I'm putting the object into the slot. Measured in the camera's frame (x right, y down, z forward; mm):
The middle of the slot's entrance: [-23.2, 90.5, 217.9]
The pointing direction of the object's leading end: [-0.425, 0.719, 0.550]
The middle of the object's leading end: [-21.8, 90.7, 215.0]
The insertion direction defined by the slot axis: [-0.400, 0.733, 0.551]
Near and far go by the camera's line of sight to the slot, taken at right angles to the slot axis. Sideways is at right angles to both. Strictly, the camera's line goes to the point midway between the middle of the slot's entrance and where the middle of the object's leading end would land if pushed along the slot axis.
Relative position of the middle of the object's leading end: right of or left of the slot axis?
right
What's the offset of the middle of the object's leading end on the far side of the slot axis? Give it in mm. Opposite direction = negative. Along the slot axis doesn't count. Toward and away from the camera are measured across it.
-1.9
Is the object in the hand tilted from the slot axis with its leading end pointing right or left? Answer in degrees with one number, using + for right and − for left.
-1.6
